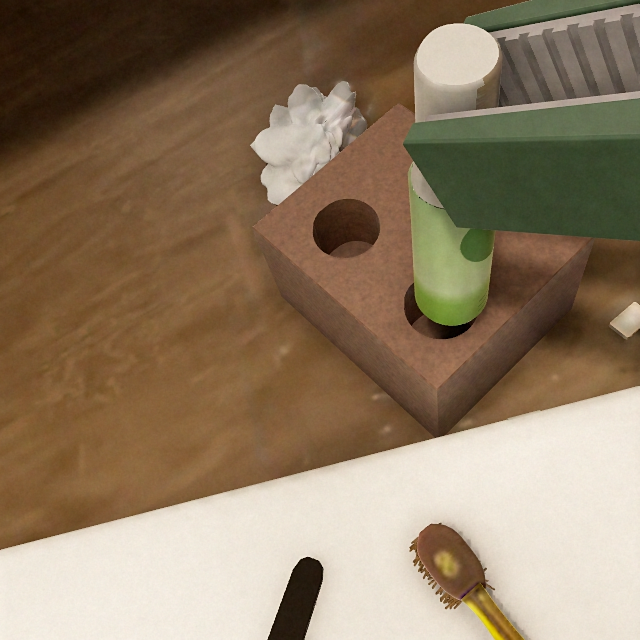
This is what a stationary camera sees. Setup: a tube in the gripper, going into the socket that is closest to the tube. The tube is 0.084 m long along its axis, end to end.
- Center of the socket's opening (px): (440, 304)
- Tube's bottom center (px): (450, 295)
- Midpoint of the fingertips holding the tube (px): (479, 122)
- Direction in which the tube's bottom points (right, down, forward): [0.15, 0.43, 0.89]
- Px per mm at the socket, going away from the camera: 3.2
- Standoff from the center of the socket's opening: 7.1 mm
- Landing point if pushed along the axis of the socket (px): (450, 307)
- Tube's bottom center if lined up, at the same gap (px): (440, 292)
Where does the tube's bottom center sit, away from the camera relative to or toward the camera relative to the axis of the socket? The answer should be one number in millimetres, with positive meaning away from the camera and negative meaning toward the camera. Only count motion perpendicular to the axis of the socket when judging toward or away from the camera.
-1.0
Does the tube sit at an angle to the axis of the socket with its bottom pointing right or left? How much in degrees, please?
Left, 1°
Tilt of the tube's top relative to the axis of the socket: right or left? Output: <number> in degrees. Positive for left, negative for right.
-1
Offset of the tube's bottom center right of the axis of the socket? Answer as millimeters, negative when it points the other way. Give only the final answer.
2.7
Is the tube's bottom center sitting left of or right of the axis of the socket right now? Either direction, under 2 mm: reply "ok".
Right
